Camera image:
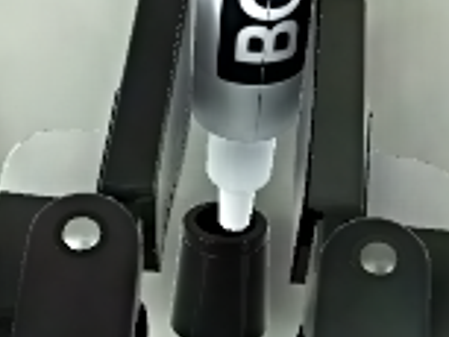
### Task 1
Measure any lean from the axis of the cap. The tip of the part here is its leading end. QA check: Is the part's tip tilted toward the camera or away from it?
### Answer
The tip is tilted 13° away from the camera.
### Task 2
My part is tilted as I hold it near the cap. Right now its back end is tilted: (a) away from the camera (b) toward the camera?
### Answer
b
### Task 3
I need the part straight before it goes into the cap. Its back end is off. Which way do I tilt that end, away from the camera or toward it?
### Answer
Away from the camera.
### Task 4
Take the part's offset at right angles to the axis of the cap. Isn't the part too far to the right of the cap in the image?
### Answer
Yes
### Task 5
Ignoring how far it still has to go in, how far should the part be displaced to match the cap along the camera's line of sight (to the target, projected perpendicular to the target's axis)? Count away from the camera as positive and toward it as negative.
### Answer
+6 mm
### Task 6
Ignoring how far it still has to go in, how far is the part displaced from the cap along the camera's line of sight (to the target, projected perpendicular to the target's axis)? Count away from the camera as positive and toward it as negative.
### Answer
-6 mm
